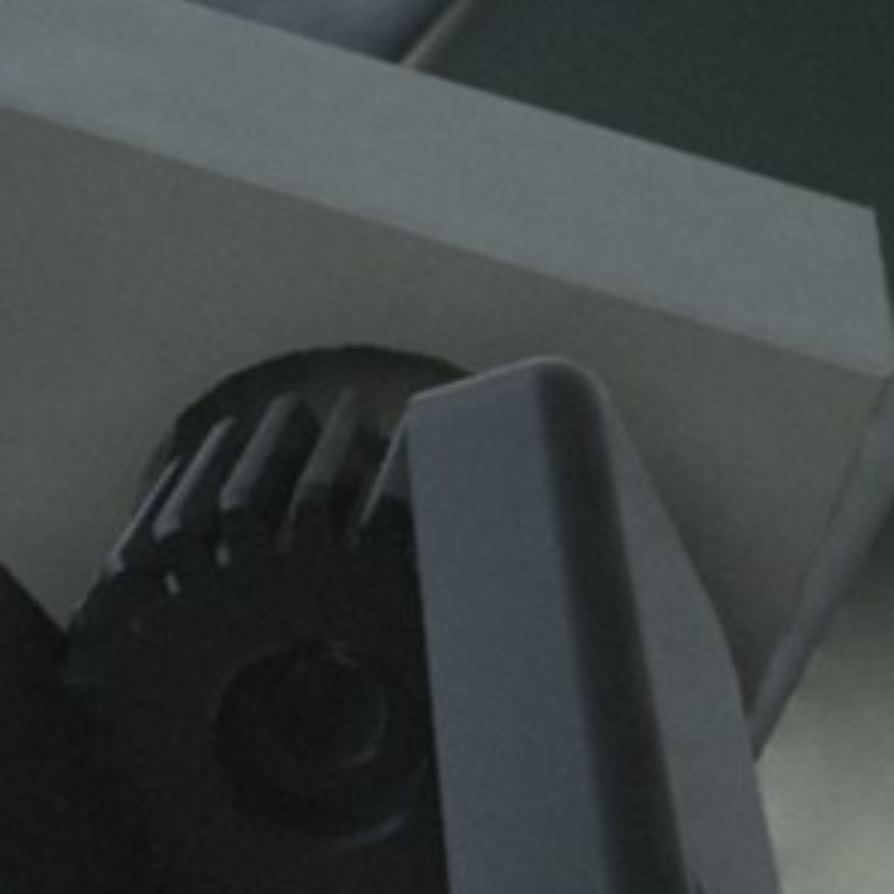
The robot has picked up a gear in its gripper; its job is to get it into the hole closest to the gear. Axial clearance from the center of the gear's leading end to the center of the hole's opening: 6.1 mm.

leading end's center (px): [362, 616]
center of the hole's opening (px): [371, 577]
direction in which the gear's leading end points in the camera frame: [0.18, -0.29, 0.94]
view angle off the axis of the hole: 30.9°
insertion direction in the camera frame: [0.20, -0.37, 0.91]
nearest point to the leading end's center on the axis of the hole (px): [347, 643]
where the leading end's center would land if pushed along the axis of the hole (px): [386, 551]
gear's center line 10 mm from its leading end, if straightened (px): [318, 743]
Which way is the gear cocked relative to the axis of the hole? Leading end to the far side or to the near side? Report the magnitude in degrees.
5.1° to the far side
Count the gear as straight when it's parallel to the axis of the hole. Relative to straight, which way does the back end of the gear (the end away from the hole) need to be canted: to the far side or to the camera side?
Far side
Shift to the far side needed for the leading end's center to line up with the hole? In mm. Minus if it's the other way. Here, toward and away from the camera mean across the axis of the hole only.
2
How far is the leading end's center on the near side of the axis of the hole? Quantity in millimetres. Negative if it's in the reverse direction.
2
